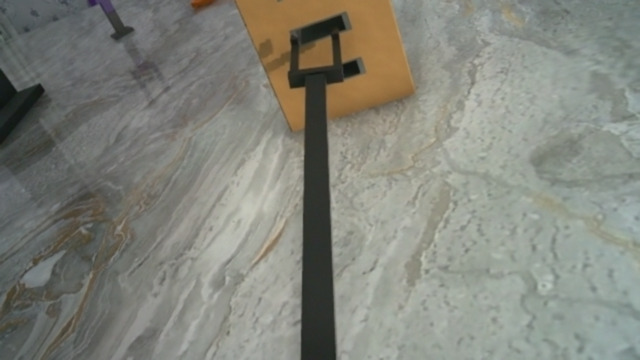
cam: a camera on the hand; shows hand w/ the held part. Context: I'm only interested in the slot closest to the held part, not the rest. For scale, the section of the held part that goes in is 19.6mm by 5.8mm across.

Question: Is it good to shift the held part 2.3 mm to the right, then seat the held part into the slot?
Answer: Not yet. Tilt the held part's back end 5° toward the viewer, pivoting on its leading end. Twist it 12° anticlockwise, as seen from its back end. Then make that move, and guide it straight in.
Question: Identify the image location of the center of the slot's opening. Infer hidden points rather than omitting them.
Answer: (320, 30)
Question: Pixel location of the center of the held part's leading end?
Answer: (315, 38)
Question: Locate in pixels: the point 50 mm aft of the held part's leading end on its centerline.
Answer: (316, 102)
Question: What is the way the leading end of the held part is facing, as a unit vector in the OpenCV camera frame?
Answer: [-0.01, -0.63, 0.78]
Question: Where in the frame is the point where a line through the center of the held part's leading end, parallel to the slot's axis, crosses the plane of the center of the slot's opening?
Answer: (315, 30)
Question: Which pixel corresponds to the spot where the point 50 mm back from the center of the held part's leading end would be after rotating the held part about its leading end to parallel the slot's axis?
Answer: (315, 91)
